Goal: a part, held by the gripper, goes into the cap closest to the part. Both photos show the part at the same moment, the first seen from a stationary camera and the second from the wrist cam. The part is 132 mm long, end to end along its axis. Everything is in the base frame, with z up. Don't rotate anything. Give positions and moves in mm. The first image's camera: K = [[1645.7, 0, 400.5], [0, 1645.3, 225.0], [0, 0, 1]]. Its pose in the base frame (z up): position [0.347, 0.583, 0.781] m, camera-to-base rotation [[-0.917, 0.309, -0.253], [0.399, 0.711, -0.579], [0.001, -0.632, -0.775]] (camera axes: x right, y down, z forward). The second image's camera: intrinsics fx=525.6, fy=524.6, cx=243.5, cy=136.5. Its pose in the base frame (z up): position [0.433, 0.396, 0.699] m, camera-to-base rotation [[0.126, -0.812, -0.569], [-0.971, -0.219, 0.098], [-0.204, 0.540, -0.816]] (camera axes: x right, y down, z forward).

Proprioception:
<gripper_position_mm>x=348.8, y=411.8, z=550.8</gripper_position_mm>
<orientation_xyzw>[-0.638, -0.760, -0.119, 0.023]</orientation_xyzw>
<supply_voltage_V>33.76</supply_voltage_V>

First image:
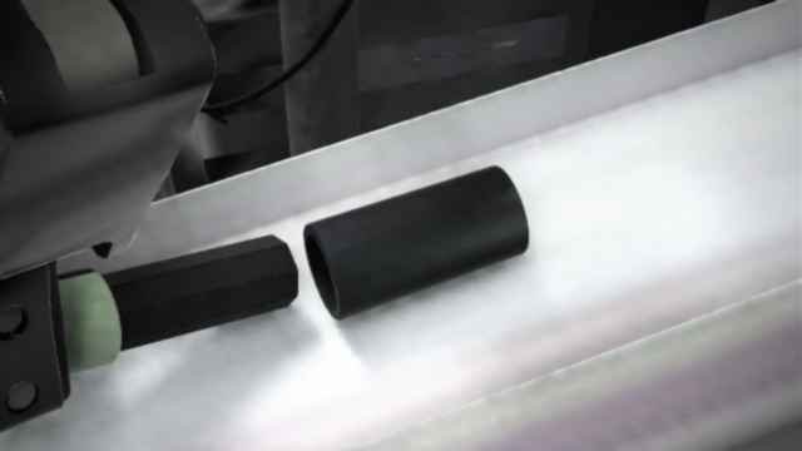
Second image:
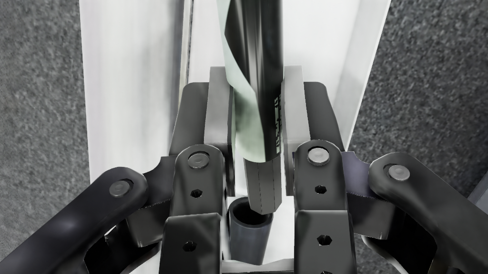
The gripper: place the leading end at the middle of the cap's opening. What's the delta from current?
x=-6.5, y=4.6, z=1.4
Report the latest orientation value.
[-0.638, -0.760, -0.119, 0.023]
